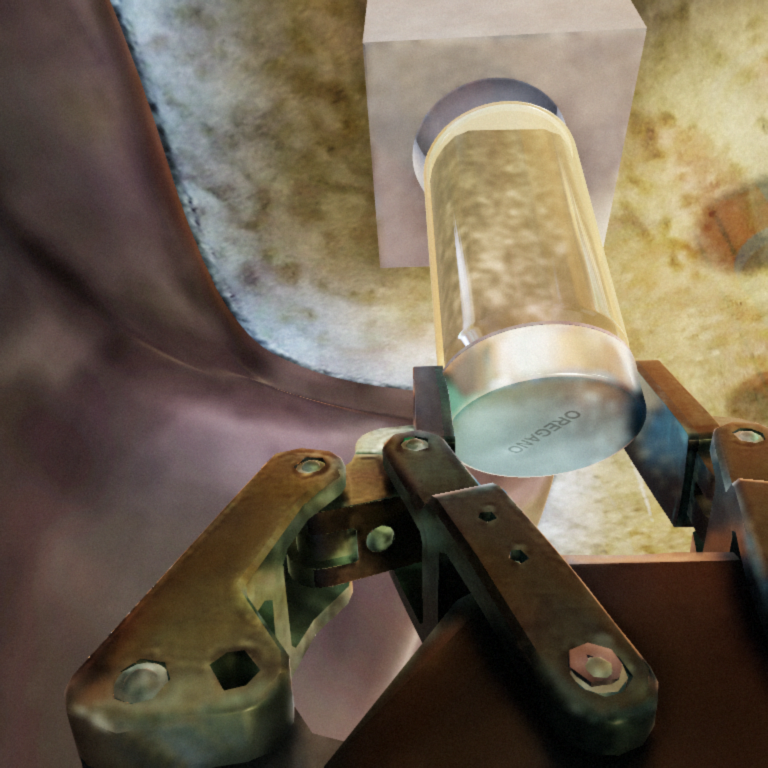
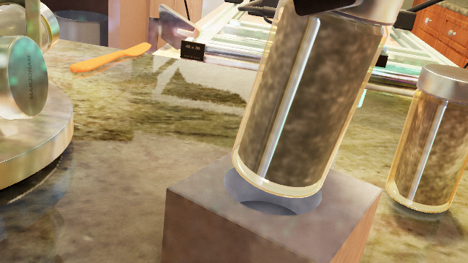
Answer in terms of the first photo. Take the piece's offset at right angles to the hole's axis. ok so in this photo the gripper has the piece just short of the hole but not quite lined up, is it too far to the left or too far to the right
too far to the right
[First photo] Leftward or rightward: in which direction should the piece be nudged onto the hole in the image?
Leftward
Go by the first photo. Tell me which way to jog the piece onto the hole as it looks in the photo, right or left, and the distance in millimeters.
Left, 2 millimeters
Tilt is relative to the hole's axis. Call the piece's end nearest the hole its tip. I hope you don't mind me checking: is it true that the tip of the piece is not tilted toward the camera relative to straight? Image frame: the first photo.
No
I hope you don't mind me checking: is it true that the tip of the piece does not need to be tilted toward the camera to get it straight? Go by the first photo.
Yes
